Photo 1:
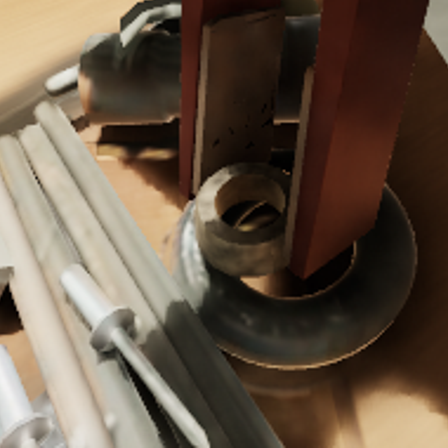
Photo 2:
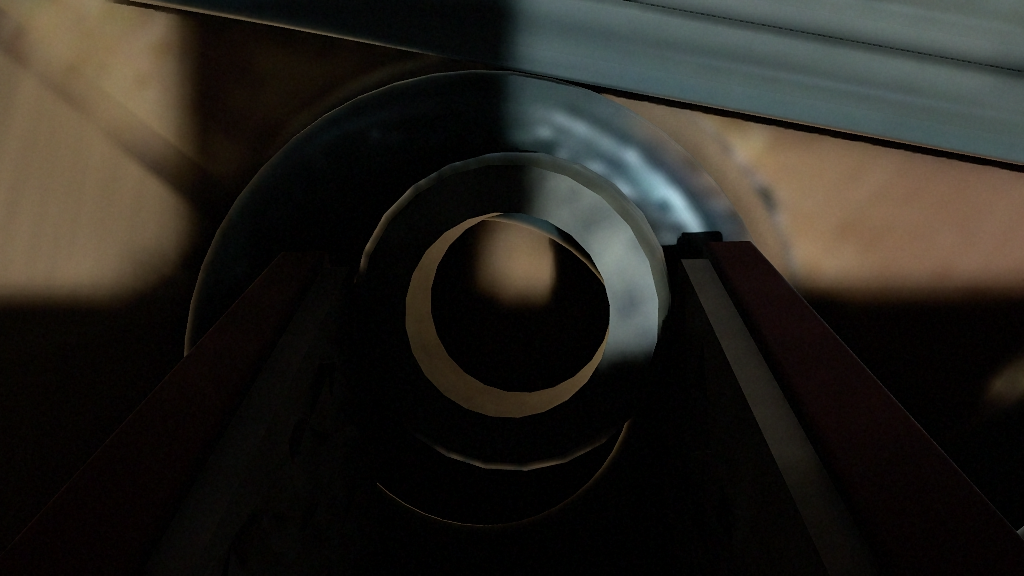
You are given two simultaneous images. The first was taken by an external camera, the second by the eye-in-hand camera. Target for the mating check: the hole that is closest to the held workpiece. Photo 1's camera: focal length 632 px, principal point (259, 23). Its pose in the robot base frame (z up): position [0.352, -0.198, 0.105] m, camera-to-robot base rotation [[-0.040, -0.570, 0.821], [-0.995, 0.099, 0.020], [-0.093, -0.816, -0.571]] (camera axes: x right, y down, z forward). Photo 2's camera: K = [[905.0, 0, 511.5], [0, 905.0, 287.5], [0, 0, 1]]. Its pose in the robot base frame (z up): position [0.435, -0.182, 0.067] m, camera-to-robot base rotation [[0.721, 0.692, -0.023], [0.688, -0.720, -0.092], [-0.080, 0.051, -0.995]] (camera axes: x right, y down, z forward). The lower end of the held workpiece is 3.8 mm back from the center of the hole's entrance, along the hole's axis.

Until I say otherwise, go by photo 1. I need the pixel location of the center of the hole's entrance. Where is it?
(289, 228)
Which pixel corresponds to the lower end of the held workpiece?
(251, 227)
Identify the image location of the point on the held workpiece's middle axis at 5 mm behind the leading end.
(250, 211)
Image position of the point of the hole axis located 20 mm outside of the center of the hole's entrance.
(283, 163)
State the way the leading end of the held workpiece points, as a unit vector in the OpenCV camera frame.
[0.03, 0.82, 0.57]
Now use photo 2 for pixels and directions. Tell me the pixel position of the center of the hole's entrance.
(471, 382)
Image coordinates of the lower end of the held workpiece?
(520, 302)
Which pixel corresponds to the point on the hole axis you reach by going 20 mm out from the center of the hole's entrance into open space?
(429, 434)
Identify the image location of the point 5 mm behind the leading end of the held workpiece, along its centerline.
(512, 310)
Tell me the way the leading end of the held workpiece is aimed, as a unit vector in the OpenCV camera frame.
[0.12, -0.09, 0.99]
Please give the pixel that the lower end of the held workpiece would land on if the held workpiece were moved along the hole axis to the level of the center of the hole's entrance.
(523, 299)
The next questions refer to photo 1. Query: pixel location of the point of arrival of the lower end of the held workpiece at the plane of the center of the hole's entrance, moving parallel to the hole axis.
(253, 238)
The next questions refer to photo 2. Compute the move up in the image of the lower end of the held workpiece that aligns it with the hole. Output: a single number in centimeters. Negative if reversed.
-0.7
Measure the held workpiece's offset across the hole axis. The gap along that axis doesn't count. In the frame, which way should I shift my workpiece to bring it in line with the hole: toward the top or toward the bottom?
bottom
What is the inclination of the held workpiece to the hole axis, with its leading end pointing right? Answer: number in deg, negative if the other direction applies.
2
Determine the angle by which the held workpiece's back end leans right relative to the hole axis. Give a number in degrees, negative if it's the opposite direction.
-2
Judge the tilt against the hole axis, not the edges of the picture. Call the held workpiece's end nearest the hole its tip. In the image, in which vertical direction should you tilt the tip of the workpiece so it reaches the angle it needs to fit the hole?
Down
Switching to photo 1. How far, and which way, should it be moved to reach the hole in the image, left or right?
8 mm right
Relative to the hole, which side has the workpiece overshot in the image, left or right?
Left
